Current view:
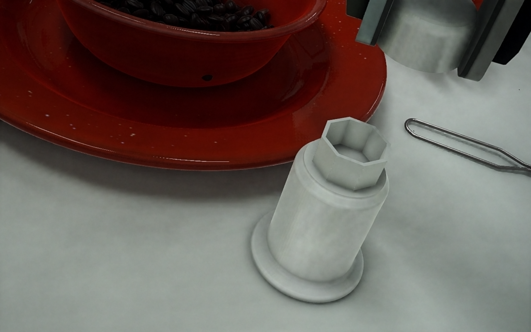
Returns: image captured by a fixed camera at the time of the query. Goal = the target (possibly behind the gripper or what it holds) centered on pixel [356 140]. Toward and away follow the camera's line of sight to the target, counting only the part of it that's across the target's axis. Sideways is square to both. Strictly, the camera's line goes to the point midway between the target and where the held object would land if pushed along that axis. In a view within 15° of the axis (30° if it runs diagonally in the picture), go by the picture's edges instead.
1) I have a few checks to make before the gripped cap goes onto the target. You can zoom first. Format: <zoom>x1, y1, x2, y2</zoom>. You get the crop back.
<zoom>261, 0, 531, 270</zoom>
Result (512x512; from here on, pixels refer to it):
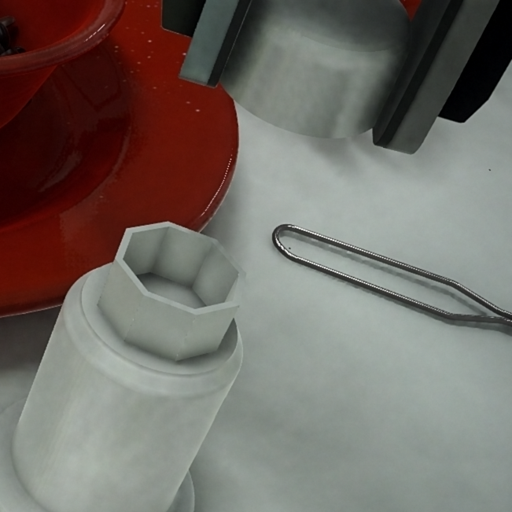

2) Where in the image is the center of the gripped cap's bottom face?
[299, 79]

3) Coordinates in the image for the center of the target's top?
[181, 265]

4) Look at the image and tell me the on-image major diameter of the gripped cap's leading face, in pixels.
180

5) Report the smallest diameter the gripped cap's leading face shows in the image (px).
99

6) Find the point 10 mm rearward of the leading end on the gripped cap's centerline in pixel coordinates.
[320, 32]

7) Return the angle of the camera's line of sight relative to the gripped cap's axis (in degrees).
58

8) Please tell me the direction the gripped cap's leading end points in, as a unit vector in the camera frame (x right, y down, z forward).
[-0.16, 0.64, 0.75]

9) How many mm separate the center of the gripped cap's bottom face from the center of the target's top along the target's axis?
34.0 mm

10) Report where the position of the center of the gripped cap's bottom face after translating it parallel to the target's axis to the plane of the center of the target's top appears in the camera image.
[231, 223]

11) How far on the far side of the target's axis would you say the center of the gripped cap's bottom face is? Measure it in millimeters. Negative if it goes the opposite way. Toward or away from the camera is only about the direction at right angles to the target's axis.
19.8

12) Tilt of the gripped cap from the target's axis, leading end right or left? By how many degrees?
1° right

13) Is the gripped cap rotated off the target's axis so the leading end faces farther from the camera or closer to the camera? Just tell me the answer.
Farther

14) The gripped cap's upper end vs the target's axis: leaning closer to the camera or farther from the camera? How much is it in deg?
7° closer

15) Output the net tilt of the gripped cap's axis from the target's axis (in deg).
7
